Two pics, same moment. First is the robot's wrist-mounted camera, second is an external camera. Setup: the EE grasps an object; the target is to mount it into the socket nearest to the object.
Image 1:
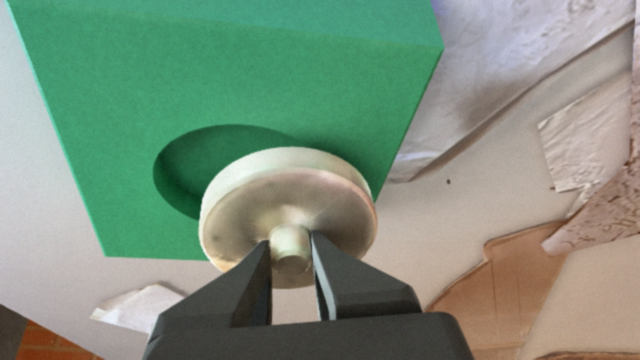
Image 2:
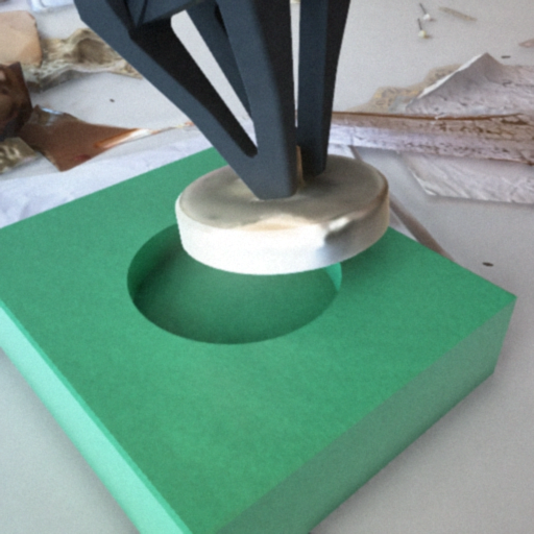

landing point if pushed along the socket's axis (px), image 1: (288, 192)
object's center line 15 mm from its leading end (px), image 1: (290, 239)
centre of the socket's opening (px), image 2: (234, 268)
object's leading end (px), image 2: (284, 226)
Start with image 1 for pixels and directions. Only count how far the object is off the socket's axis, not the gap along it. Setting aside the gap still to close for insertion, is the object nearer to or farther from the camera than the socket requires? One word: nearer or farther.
farther
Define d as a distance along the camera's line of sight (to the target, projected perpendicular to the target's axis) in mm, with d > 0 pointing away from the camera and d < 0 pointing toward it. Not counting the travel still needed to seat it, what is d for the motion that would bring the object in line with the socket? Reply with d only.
-4.3
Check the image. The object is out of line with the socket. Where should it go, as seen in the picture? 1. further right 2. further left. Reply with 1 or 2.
2
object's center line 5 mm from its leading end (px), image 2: (282, 212)
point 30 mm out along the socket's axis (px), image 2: (231, 190)
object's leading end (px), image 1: (288, 212)
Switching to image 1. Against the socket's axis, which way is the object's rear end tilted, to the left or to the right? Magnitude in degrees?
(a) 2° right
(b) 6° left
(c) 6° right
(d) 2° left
a
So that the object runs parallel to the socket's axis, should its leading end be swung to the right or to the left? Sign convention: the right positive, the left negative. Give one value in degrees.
2
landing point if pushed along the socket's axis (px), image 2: (284, 250)
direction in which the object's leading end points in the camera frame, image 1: [-0.10, -0.66, 0.74]
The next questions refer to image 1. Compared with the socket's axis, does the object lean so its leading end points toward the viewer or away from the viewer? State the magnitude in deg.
11° away
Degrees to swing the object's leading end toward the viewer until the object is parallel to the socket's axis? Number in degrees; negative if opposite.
11
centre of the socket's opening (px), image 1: (242, 184)
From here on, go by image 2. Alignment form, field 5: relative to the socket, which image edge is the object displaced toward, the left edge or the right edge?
Right edge
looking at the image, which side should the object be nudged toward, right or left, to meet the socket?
left
